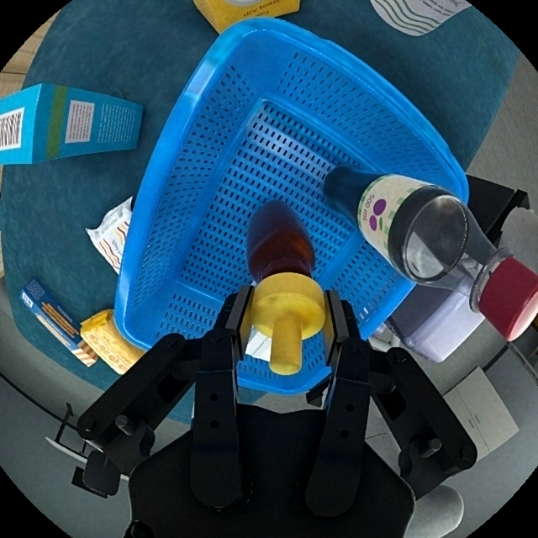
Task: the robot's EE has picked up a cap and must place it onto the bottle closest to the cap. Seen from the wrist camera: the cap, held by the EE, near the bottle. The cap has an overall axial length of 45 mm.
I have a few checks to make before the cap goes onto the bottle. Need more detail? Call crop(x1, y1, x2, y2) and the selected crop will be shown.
crop(190, 210, 350, 370)
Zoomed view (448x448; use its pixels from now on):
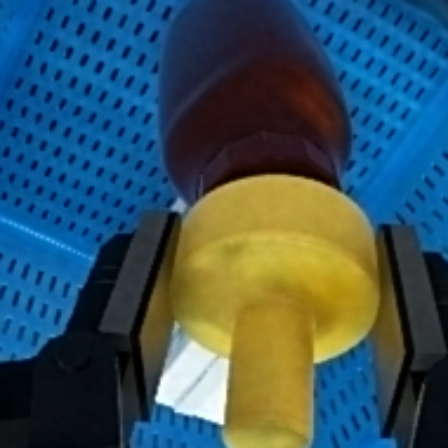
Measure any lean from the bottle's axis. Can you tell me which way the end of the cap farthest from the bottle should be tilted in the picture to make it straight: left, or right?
Right
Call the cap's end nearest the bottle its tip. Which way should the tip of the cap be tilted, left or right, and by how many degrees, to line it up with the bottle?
Left, 9.9 degrees
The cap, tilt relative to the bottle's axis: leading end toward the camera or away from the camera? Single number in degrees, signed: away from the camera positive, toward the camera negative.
-8.1
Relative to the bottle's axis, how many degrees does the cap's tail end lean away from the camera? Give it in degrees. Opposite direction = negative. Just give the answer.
8.1
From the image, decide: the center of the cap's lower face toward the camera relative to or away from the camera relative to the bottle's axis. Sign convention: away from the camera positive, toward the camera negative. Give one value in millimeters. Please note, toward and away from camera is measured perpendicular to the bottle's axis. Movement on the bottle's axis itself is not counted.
-2.7
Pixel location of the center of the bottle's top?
(273, 219)
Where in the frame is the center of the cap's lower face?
(276, 249)
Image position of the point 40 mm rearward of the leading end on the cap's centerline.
(268, 421)
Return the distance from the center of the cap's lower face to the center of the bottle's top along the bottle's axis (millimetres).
14.9 mm
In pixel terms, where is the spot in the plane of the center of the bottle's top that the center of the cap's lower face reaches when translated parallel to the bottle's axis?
(268, 210)
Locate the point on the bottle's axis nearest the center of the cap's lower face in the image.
(281, 259)
